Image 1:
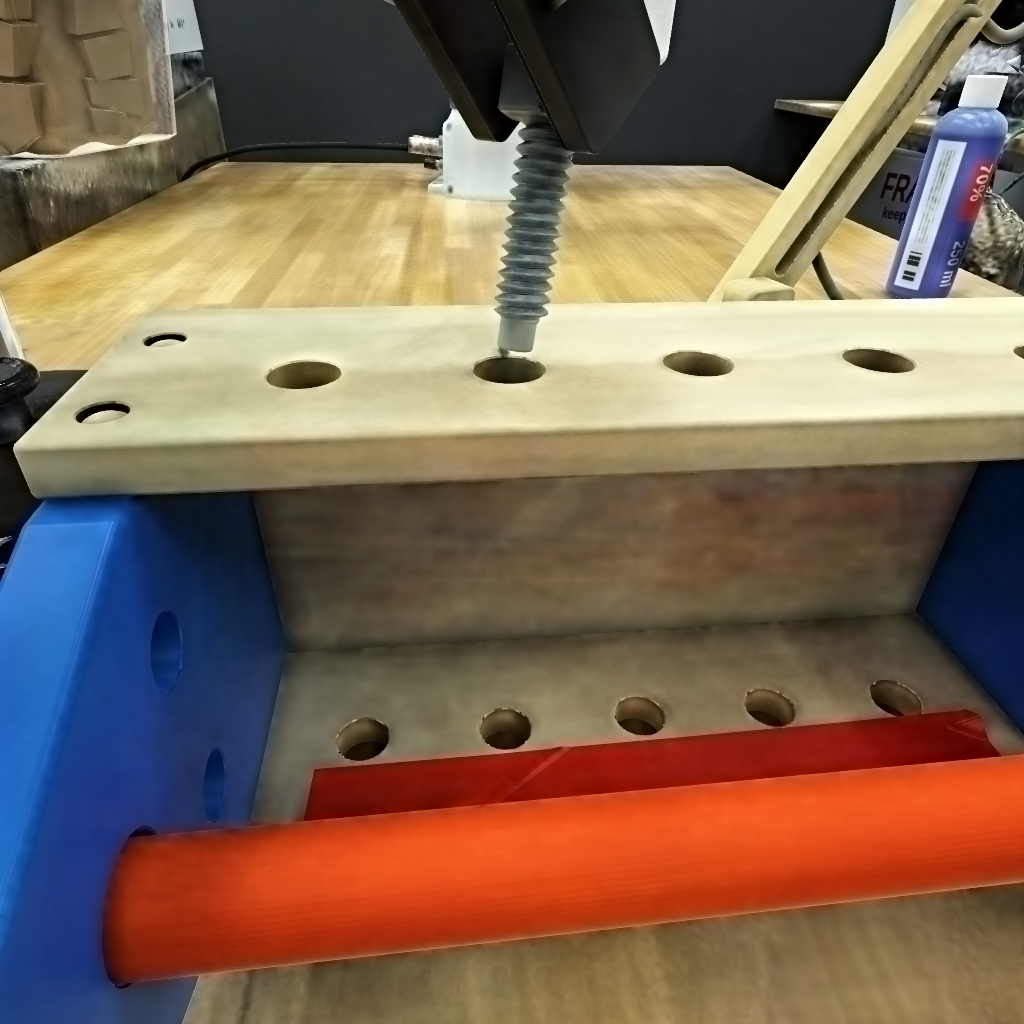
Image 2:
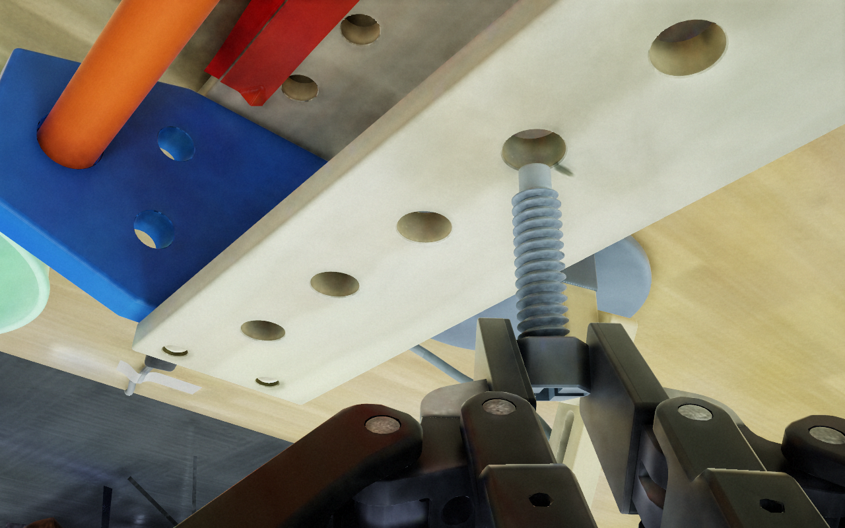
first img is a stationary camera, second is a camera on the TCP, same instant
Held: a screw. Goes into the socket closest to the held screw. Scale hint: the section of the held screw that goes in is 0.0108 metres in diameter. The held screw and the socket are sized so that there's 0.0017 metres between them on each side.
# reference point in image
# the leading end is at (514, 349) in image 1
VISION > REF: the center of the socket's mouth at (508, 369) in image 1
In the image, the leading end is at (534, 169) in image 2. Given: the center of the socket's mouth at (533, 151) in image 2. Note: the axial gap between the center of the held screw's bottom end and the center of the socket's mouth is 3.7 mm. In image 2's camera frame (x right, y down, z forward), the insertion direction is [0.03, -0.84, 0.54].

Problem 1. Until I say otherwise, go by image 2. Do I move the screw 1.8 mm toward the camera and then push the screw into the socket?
No. Tilt the screw's tail end 14° toward the camera, pivoting on its leading end. Then make that move, and slide it straight in.
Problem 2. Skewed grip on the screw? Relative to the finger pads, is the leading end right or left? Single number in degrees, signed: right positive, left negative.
-1
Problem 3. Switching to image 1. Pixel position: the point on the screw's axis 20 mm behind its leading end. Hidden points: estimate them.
(530, 244)
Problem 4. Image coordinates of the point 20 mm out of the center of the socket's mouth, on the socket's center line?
(509, 268)
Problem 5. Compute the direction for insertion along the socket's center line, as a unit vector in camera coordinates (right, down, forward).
[-0.02, 0.83, 0.55]
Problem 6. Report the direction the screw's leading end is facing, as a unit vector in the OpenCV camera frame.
[-0.16, 0.92, 0.37]
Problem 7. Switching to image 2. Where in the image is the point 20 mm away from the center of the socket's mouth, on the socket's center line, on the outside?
(538, 222)
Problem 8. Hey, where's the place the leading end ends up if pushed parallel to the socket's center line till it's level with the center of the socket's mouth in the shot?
(533, 156)
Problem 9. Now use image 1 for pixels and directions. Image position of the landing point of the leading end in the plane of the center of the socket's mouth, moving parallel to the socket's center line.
(514, 366)
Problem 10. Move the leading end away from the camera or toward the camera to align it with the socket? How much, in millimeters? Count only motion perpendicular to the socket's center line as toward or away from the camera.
1.4 mm toward
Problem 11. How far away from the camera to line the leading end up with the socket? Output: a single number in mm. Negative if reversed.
-1.4
